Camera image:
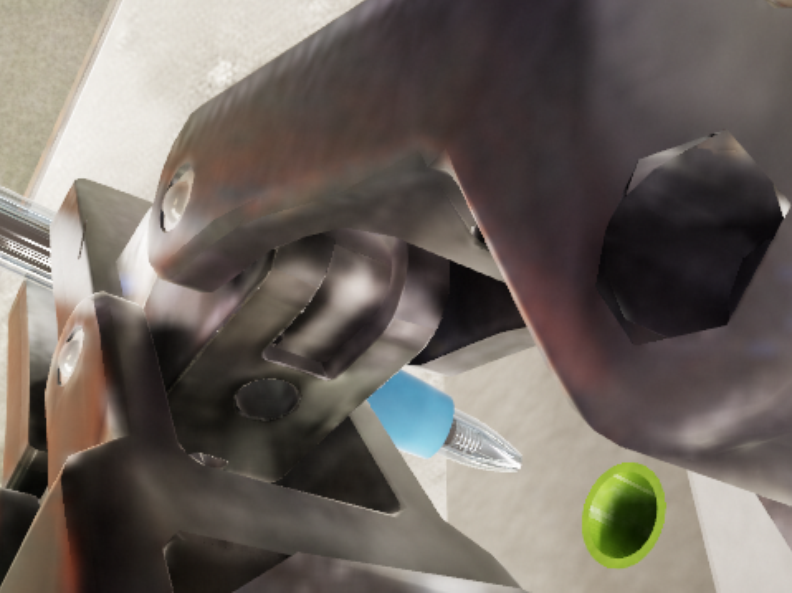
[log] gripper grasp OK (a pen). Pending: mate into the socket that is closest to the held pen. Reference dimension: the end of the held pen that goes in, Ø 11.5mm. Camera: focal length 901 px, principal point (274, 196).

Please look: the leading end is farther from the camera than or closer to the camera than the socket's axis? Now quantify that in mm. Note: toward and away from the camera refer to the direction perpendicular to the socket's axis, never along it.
Closer, 2 mm

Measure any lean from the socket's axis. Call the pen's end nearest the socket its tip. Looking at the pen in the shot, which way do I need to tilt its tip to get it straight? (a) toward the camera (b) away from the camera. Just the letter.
b

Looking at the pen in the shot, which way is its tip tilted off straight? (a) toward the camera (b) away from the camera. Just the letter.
a
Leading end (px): (516, 463)
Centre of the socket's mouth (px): (621, 514)
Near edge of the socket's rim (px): (653, 529)
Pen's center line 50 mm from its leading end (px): (200, 317)
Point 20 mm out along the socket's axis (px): (521, 465)
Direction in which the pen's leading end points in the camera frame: [0.89, 0.43, 0.15]
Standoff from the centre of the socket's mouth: 22 mm
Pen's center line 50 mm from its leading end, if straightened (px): (215, 315)
